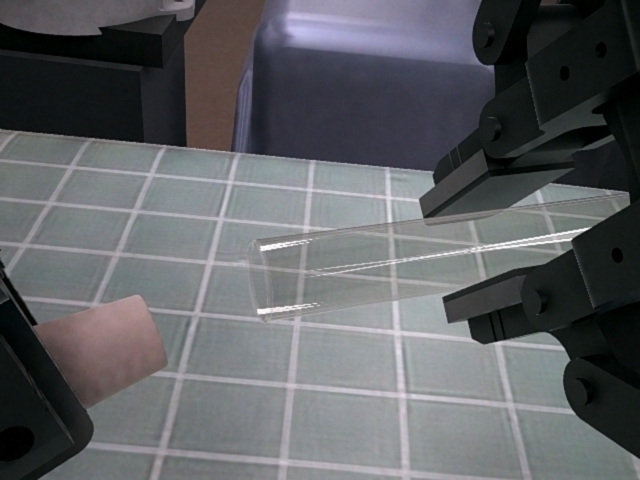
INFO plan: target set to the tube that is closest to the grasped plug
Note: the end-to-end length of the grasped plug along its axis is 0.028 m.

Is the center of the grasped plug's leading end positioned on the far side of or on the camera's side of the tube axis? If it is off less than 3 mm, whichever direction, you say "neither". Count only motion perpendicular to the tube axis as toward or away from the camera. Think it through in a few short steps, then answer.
Leading end at [153, 329], tube at [256, 281]
Gap along the axis ≈ 25.1 mm
Pushed straight in, it lands at [275, 310]
Its miss has a component of 14.7 px towards the camera
Scale that way ≈ 1.07 px/mm
Offset = 14.7 / 1.07 = 13.7 mm
Final answer: camera's side

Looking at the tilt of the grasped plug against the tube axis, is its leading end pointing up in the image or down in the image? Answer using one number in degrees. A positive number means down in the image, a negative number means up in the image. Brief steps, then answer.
Leading end at [153, 329]
10 mm back along its center line: [104, 350]
If it were straight, that would be at [101, 338]
The difference has a component of 12.3 px down in the image
At about 5.19 px/mm, that's 12.3 / 5.19 = 2.4 mm
Its back end leans asin(2.4 / 10) = 14° that way, so its leading end points up in the image
Final answer: -14

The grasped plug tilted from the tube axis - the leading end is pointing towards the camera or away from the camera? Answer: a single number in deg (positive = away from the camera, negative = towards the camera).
2
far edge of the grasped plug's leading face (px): [149, 329]
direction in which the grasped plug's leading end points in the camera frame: [0.87, -0.35, 0.35]
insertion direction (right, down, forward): [0.94, -0.12, 0.31]
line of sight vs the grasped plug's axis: 84°
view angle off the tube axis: 77°
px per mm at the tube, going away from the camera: 1.0
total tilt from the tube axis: 14°
